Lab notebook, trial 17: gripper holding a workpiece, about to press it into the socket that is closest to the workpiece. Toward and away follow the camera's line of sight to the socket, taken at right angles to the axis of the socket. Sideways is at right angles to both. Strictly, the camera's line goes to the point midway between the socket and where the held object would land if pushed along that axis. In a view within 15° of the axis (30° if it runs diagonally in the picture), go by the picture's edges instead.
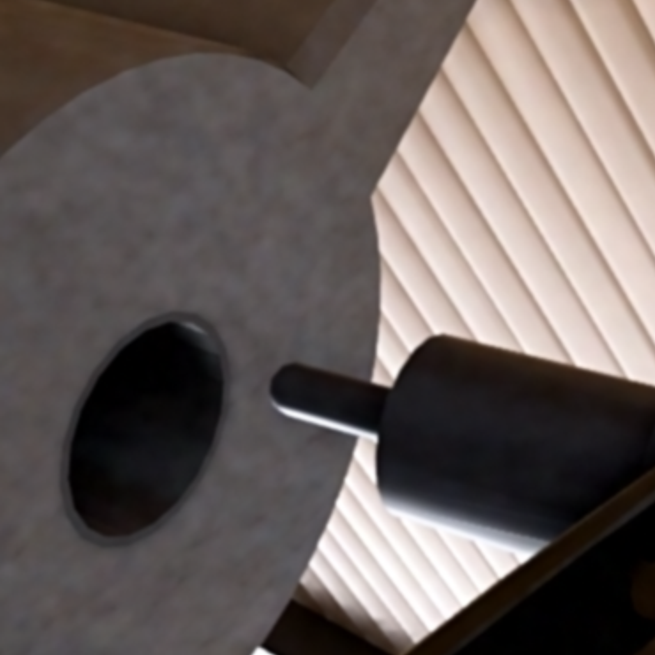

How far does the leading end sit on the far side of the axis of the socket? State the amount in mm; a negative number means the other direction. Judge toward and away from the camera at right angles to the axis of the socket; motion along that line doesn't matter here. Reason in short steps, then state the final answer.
Leading end at (273, 382), socket at (150, 428)
Gap along the axis ≈ 10.1 mm
Pushed straight in, it lands at (138, 332)
Its miss has a component of 48.5 px closer to the camera
Scale that way ≈ 11.06 px/mm
Offset = 48.5 / 11.06 = 4.4 mm
Final answer: -4.4

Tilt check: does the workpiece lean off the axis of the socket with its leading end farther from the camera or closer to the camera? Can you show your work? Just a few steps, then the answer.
If it were straight, the workpiece would be seen about 55° from end-on
It's seen about 57° from end-on
Its tail end leans 57 - 55 = 2° farther from the camera, so its leading end points closer to the camera
Final answer: closer

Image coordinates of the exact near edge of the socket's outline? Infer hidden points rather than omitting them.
(83, 404)

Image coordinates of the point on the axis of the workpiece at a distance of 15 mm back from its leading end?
(519, 450)

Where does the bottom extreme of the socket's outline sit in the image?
(103, 536)
